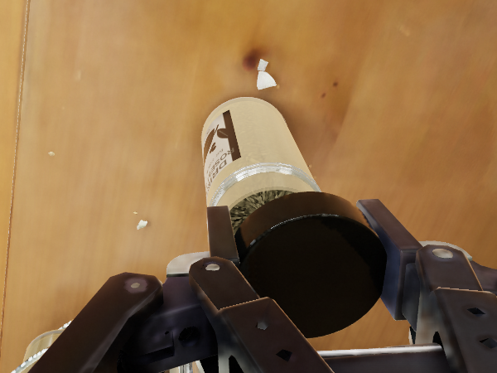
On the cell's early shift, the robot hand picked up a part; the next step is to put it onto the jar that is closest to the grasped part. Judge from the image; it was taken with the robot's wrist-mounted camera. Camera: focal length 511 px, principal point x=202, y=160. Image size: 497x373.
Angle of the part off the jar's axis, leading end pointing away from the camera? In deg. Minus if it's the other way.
-1
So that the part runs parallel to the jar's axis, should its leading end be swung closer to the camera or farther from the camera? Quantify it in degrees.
Farther, 1°
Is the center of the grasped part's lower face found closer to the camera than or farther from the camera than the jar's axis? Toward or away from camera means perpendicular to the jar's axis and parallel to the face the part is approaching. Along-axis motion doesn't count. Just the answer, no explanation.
Closer
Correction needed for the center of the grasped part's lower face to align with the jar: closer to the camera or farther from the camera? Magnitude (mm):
Farther, 4 mm
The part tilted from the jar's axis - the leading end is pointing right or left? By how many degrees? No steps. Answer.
Left, 1°
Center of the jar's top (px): x=272, y=237
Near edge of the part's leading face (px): x=283, y=195
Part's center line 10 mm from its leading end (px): x=309, y=276
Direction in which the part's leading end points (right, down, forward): [-0.06, -0.44, 0.89]
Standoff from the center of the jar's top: 18 mm
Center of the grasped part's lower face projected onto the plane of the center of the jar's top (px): x=289, y=222
